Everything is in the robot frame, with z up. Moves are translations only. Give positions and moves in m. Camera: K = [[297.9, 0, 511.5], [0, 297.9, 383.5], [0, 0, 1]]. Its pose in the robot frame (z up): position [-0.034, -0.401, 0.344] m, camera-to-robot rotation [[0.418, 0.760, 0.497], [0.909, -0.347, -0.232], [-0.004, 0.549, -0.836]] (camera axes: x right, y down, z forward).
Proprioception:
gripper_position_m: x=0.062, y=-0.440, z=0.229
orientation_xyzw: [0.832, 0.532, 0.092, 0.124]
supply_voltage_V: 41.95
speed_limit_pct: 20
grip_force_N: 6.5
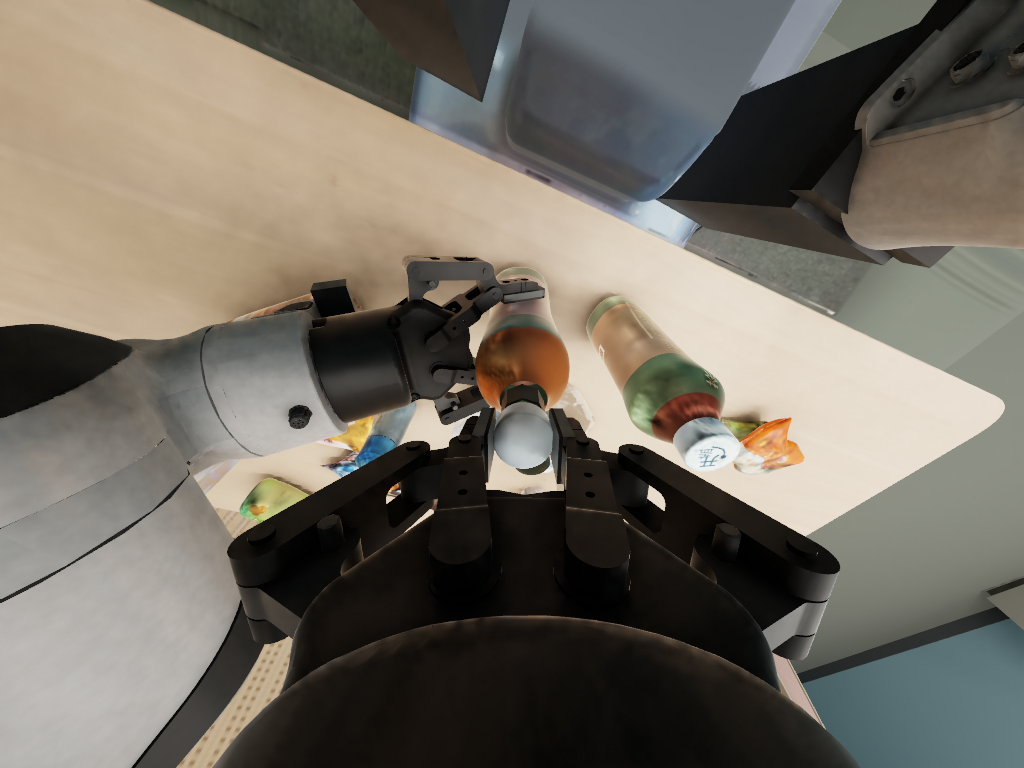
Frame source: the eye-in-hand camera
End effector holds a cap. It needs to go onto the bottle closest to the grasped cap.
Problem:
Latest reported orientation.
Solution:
[0.832, 0.532, 0.092, 0.124]
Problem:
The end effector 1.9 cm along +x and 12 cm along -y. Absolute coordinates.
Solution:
x=0.081, y=-0.560, z=0.229
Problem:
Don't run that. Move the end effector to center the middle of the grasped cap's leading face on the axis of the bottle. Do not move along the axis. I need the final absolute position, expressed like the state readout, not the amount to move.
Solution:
x=0.059, y=-0.438, z=0.229
